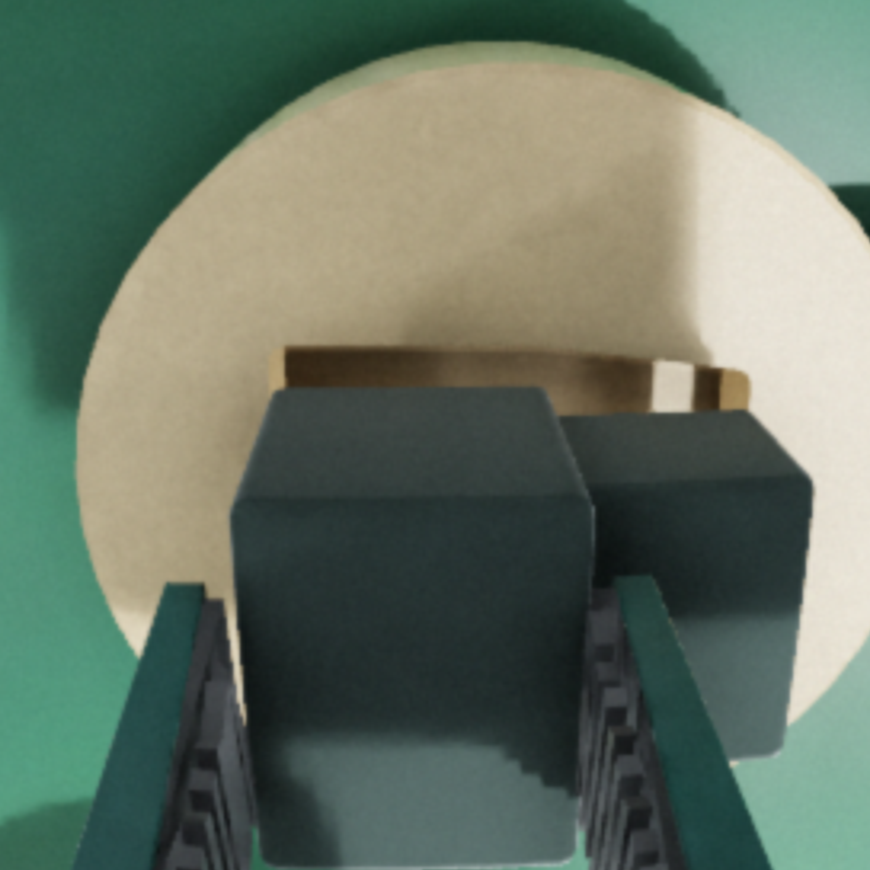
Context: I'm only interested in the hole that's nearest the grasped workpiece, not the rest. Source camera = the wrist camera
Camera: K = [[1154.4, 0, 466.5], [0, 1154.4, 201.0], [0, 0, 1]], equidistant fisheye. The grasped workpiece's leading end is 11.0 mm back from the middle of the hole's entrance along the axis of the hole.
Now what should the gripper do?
Tilt the grasped workpiece's rear end 4° away from the camera, pivoting on its leading end. Then guide it straight in.
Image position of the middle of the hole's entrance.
(512, 511)
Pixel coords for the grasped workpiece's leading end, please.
(514, 548)
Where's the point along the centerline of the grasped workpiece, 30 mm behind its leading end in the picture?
(540, 664)
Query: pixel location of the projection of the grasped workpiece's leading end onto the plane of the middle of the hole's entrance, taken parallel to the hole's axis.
(509, 511)
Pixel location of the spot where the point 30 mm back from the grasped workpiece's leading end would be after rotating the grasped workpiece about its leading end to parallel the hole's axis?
(534, 680)
